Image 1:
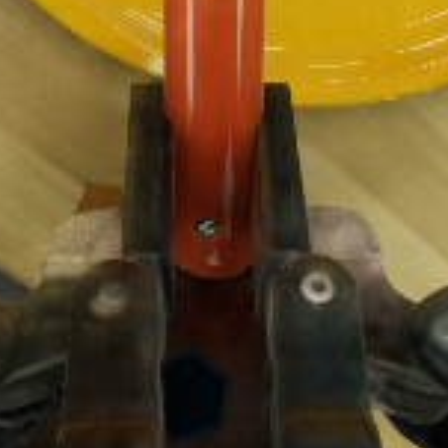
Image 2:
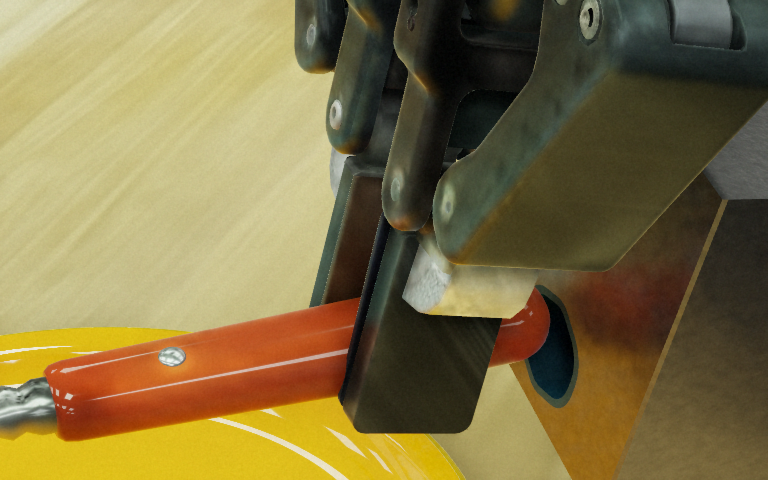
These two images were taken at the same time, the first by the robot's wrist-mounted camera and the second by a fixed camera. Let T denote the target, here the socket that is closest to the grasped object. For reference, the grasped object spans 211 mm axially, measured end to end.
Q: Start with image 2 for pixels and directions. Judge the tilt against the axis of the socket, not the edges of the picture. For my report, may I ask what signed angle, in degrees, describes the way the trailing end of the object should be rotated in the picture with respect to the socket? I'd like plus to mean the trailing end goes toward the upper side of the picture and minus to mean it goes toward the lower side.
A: +8°
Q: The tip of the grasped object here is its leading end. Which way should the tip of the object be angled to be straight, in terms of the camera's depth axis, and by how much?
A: Away from the camera, 6°
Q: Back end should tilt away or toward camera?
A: toward
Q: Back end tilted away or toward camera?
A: away
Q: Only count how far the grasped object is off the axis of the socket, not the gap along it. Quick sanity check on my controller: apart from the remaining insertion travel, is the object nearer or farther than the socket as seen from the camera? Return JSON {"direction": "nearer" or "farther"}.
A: {"direction": "nearer"}
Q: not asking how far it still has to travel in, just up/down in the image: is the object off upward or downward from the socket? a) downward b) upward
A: b
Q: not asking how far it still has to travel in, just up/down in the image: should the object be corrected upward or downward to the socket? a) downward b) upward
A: a
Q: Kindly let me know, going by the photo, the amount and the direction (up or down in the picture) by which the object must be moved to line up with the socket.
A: Down, 6.5 mm
